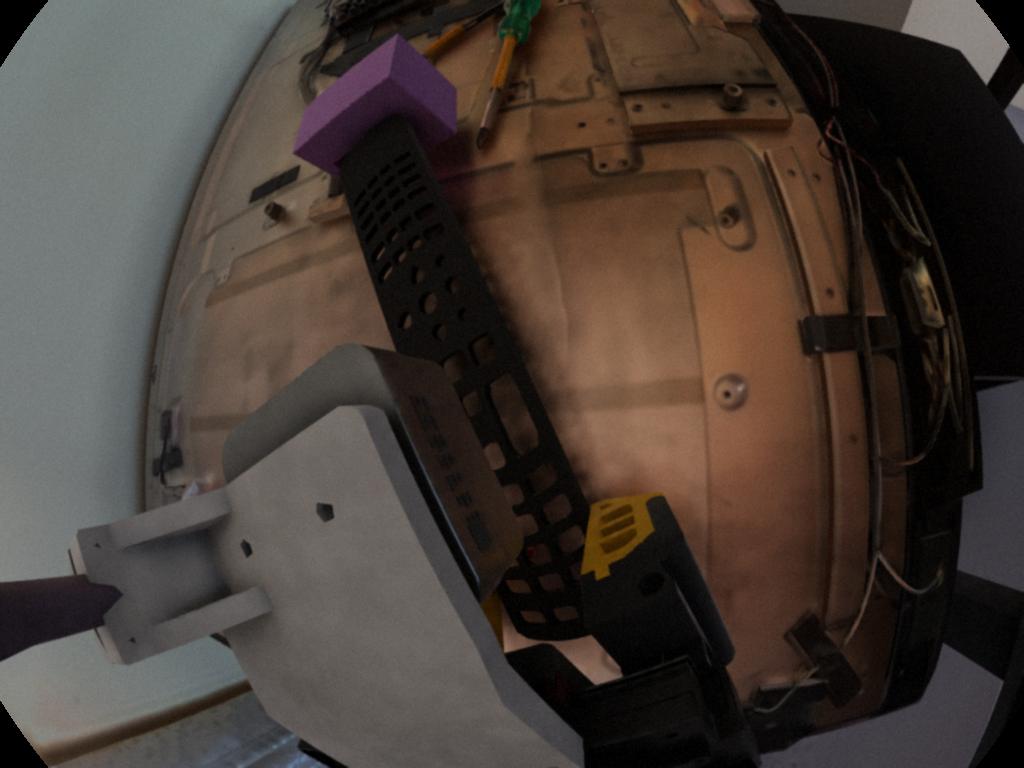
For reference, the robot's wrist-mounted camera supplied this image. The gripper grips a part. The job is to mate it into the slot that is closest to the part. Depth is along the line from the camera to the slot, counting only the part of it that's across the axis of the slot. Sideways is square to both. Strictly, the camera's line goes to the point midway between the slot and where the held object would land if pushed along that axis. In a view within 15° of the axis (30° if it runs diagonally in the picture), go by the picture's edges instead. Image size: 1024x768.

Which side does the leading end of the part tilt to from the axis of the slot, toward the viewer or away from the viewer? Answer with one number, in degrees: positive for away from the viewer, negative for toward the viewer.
8
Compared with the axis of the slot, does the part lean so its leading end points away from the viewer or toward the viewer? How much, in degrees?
8° away
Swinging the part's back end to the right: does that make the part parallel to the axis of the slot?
No
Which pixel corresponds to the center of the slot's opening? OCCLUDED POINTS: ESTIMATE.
x=365, y=146
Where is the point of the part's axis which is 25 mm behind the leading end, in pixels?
x=378, y=165
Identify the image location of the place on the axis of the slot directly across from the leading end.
x=364, y=150
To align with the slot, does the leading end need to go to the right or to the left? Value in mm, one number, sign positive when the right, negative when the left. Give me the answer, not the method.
-0.8
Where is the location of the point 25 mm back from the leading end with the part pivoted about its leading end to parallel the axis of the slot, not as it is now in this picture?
x=363, y=170
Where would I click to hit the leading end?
x=368, y=137
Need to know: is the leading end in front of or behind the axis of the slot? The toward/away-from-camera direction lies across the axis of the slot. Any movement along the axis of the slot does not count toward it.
In front
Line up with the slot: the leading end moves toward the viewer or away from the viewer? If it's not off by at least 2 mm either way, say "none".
Away
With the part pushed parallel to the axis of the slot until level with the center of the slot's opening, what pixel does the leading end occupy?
x=368, y=133
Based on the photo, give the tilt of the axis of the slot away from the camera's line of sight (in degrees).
46
